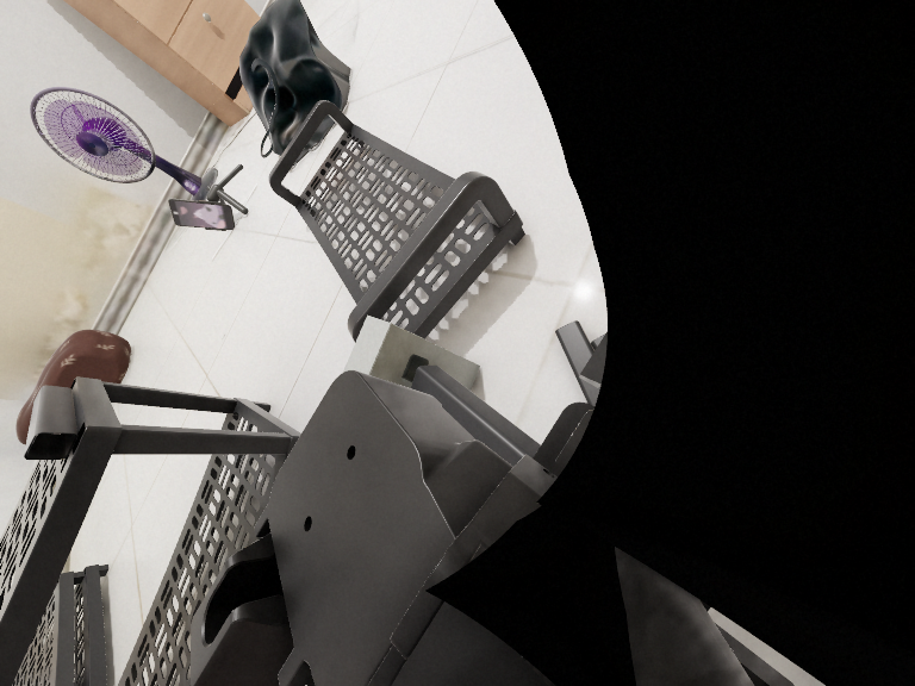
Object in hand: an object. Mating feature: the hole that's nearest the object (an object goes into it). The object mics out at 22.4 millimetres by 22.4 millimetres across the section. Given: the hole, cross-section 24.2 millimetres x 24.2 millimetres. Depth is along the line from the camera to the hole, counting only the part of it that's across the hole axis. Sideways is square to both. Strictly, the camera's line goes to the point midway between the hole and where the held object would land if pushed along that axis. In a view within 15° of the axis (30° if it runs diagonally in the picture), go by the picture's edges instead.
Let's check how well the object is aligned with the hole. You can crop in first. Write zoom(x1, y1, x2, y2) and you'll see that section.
zoom(390, 310, 550, 470)
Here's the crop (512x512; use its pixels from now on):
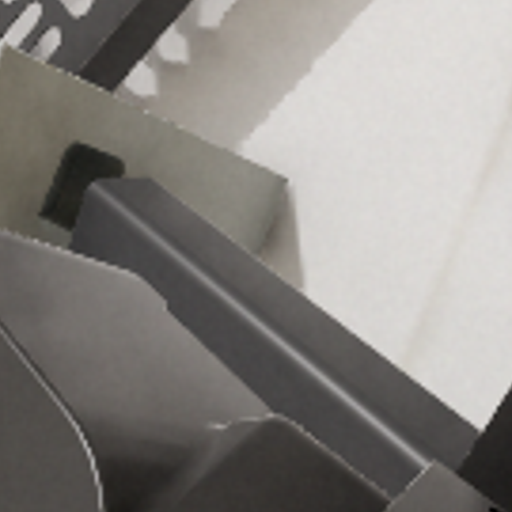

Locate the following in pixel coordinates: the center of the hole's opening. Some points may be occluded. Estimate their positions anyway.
(83, 192)

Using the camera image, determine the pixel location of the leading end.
(111, 215)

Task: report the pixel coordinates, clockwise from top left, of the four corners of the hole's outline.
(70, 137), (128, 161), (94, 243), (33, 226)

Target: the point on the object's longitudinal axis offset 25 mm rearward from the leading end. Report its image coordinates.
(171, 266)

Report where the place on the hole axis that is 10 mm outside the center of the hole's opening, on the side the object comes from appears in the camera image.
(109, 204)

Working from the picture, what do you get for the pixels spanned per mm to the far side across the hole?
2.6

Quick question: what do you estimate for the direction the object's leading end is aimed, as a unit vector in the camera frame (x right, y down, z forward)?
[-0.64, -0.41, 0.66]

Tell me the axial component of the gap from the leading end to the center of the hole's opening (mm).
14

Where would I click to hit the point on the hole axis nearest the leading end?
(121, 209)

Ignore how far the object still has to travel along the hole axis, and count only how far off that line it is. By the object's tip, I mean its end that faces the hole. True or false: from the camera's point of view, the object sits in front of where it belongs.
True

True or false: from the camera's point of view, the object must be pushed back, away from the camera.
True

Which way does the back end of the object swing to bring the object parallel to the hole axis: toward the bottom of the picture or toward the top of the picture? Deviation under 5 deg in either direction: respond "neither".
up

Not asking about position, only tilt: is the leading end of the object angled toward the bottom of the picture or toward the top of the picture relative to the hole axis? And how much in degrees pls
11.4 deg up

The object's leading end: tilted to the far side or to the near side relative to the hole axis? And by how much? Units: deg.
2.4 deg to the far side

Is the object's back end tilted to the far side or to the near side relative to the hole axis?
near side

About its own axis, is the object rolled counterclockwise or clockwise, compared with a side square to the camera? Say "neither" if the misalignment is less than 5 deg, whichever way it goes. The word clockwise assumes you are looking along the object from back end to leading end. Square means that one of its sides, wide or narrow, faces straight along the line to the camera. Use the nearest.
counterclockwise

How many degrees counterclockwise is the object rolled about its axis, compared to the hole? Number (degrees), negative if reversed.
17.8

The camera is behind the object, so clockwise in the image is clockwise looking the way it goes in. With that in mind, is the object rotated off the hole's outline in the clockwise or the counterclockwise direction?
It's rotated off in the counterclockwise direction.
